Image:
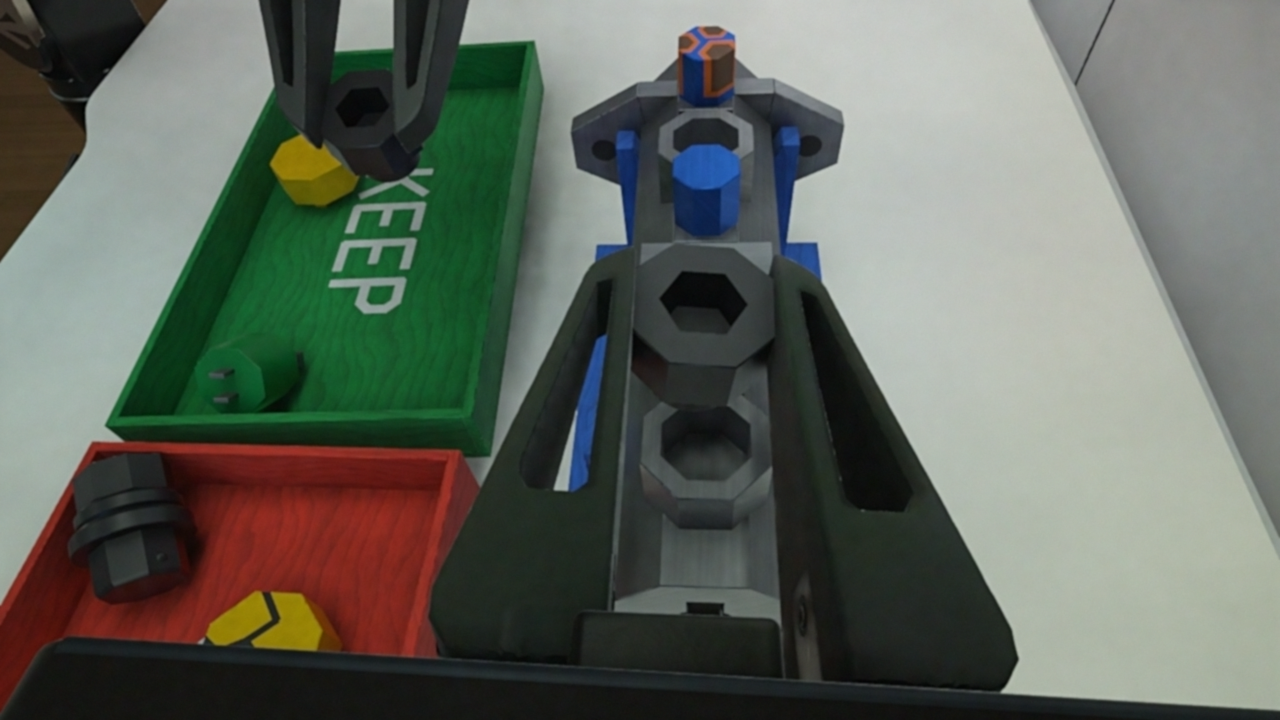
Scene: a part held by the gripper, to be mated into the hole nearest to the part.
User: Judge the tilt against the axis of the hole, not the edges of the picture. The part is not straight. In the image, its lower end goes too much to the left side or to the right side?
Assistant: left
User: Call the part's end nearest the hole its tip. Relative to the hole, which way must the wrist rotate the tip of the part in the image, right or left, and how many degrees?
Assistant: Right, 6 degrees
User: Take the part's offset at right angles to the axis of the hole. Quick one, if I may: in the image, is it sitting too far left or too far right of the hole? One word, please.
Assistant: left
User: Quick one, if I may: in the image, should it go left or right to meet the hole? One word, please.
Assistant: right
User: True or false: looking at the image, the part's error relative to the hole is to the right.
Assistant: False
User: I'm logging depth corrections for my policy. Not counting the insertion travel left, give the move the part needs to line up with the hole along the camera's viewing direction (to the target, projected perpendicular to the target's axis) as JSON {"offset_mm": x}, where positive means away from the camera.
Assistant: {"offset_mm": -4}
